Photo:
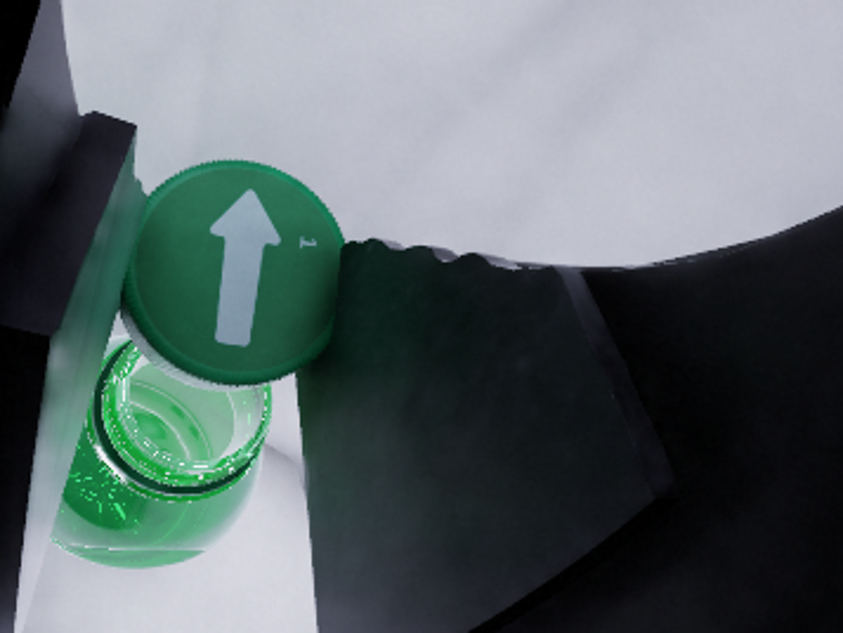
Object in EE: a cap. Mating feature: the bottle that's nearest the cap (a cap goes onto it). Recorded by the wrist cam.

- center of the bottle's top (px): (197, 394)
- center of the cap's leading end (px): (222, 285)
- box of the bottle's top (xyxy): [118, 322, 273, 470]
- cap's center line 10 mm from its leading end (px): (237, 271)
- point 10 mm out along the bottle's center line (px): (213, 379)
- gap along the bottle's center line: 18.8 mm
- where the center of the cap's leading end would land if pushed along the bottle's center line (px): (193, 327)
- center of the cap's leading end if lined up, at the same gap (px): (229, 364)
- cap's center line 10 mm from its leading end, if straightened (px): (242, 256)
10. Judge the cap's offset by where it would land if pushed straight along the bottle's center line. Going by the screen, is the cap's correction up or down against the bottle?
The correction is down on the screen.
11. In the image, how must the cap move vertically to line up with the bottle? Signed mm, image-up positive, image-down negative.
-11.5 mm
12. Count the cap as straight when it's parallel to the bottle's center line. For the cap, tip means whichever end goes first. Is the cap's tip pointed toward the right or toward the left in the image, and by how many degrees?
Toward the right, 4°
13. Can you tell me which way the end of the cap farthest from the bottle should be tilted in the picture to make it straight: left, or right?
Right
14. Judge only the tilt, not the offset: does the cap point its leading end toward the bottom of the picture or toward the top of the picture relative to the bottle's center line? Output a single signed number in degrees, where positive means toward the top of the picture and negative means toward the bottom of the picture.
12
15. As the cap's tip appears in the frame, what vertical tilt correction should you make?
Tip tilted down
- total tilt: 12°
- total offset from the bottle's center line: 11.5 mm
